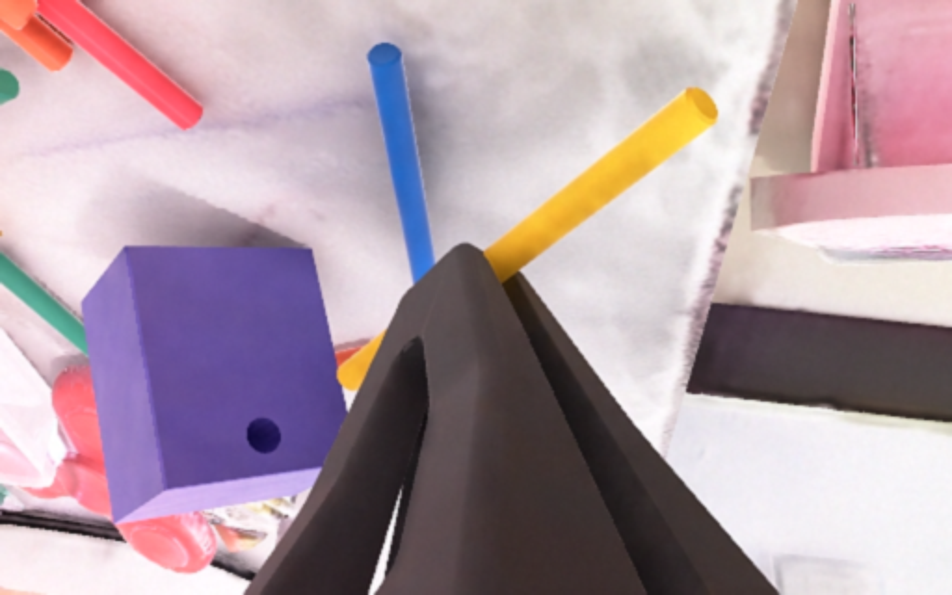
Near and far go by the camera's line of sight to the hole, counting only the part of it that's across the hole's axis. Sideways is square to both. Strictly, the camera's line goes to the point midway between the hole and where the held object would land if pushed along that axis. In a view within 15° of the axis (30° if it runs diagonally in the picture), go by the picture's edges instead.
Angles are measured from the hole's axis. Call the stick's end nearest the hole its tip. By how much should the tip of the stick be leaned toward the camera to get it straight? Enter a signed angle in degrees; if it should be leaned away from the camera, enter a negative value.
-3.8°

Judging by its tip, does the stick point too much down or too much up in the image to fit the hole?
down

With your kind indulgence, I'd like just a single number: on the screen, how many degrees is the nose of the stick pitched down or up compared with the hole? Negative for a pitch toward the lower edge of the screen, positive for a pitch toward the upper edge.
-3.1°

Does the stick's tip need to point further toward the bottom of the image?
No

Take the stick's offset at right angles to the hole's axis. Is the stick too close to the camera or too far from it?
Too far
